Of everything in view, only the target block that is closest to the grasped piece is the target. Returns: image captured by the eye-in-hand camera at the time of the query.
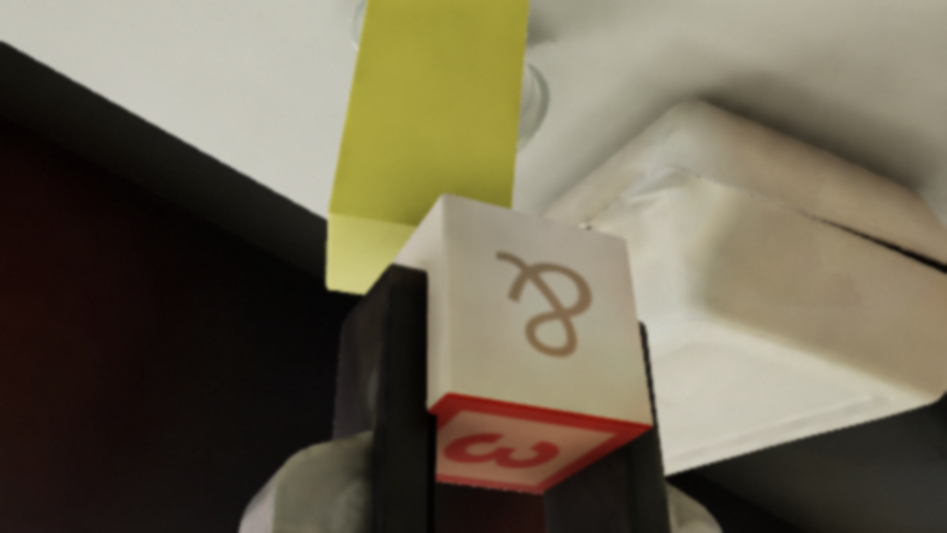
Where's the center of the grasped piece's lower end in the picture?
(492, 265)
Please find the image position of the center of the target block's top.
(410, 266)
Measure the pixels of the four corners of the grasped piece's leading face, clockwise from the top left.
(442, 189), (628, 236), (531, 325), (367, 292)
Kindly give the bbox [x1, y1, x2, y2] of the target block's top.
[324, 212, 510, 312]
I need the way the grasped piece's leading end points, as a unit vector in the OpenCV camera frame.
[-0.03, -0.85, 0.52]
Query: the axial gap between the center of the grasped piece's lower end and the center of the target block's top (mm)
4.4
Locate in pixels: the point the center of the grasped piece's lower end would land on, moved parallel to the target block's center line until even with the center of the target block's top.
(494, 240)
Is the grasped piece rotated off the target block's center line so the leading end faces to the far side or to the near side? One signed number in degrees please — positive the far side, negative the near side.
6
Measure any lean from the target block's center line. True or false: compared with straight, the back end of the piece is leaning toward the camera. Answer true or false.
true
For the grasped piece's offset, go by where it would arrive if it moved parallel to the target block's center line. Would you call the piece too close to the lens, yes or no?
Yes
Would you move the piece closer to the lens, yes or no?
No
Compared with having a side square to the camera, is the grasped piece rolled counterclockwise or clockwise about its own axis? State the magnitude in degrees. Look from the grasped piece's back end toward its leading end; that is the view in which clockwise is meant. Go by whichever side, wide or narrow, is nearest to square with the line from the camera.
28 deg clockwise
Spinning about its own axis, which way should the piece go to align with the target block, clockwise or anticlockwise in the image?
It should go anticlockwise.
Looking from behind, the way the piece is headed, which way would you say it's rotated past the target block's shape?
Clockwise.
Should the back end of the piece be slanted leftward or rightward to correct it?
It should be slanted leftward.
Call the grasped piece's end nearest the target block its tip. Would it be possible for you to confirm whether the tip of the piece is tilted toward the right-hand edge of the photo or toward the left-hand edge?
It is tilted toward the left-hand edge.
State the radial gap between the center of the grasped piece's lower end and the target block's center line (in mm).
18.2
